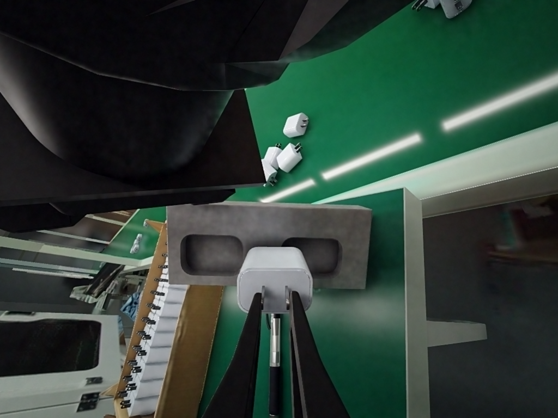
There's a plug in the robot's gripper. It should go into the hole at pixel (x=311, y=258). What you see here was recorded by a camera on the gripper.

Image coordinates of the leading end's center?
(274, 264)
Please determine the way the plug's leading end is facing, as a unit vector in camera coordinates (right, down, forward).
[-0.02, -0.10, 1.00]
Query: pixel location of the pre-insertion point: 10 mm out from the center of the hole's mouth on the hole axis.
(313, 263)
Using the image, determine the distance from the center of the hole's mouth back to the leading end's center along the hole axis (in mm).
6
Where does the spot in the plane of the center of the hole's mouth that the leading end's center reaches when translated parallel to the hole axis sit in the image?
(274, 261)
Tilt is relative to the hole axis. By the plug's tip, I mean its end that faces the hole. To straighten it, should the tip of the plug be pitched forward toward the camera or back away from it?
The tip should be pitched forward toward the camera.
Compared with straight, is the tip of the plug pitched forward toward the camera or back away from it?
The tip is pitched back away from the camera.
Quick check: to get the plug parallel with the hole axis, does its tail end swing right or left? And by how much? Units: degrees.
1° left
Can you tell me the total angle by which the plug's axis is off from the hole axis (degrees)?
2
